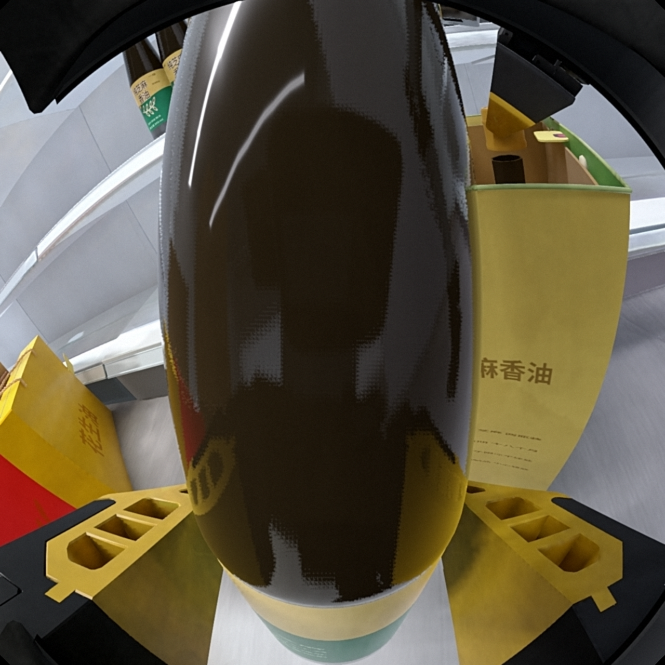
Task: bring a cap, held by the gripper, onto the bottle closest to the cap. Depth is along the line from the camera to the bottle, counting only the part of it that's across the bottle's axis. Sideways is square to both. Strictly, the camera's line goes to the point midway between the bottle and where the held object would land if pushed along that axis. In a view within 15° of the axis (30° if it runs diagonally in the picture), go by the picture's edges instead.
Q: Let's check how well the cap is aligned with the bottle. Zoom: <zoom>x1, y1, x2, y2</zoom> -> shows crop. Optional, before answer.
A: <zoom>470, 110, 570, 210</zoom>
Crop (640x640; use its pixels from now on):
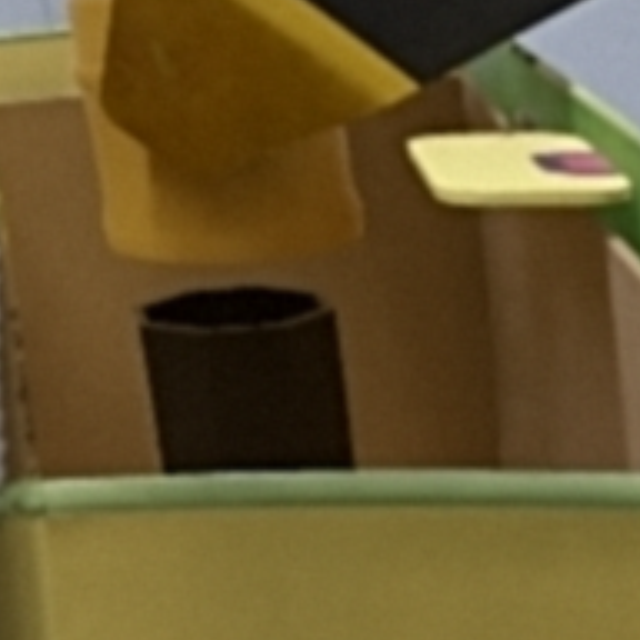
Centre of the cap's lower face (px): (235, 234)
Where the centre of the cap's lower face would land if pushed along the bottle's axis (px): (248, 310)
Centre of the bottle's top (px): (231, 306)
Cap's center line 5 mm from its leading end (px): (229, 196)

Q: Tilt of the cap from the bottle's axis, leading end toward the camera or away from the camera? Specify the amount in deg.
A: 1° away

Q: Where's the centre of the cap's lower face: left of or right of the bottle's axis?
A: Right

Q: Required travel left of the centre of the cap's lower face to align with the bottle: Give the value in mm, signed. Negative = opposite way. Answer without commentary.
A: +2.2
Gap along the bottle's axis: 10.3 mm
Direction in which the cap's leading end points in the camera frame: [0.34, 0.72, 0.60]
